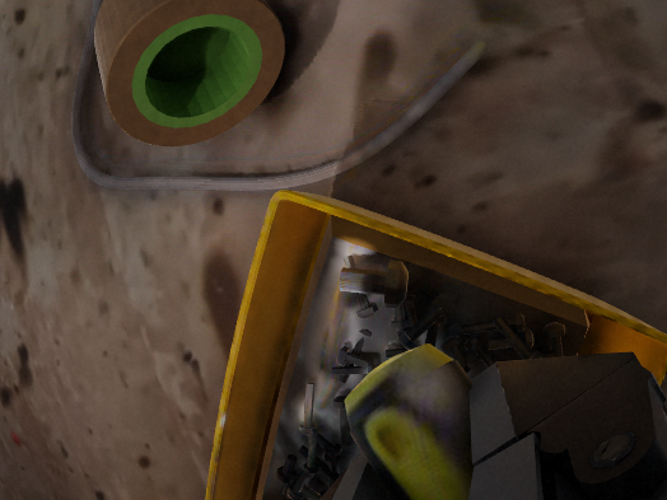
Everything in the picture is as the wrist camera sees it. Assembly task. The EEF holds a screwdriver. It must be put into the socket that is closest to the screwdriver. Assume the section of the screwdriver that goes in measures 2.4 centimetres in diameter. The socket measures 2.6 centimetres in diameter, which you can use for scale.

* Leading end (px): [382, 366]
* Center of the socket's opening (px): [198, 74]
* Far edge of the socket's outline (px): [216, 108]
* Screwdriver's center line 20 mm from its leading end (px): [444, 456]
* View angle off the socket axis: 37 degrees
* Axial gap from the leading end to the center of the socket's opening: 80.4 mm
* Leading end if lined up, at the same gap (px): [351, 361]
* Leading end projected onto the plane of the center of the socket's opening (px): [230, 101]
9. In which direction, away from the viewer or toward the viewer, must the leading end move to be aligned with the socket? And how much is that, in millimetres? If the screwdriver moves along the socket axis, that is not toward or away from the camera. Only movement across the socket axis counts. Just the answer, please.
Toward, 13.3 mm
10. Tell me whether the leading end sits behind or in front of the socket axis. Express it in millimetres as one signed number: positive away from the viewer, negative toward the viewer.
13.3
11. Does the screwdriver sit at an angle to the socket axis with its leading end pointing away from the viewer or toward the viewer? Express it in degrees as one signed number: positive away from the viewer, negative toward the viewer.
-7
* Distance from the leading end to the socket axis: 13.9 mm
